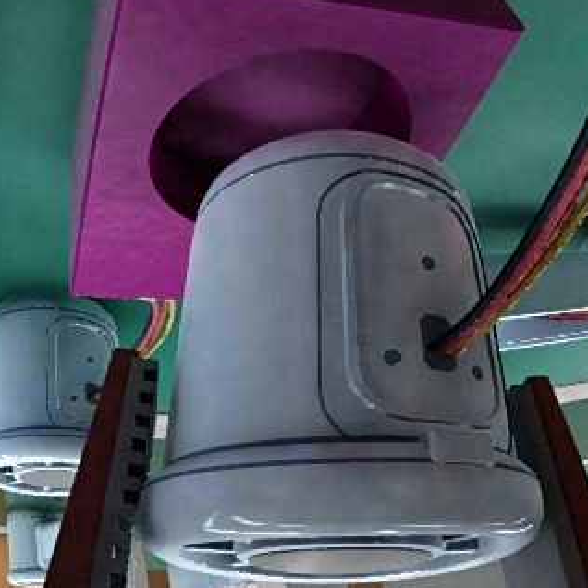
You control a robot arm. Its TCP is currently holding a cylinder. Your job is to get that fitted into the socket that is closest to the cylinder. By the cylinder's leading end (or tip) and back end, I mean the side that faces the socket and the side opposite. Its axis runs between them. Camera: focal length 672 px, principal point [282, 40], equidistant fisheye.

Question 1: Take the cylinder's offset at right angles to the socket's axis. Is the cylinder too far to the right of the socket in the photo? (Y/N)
Y
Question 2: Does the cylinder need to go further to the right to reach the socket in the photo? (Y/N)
N
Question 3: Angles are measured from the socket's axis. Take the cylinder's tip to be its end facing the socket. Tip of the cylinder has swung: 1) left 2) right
2
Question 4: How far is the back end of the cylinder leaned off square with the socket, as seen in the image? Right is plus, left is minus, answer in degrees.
-12°
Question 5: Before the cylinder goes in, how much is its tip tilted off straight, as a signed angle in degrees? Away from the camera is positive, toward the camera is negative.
+5°
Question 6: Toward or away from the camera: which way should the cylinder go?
Toward the camera
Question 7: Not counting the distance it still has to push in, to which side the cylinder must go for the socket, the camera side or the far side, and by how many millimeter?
To the camera side, 6.4 mm.
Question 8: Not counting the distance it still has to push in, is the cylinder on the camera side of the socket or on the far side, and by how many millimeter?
On the far side, 6.4 mm.
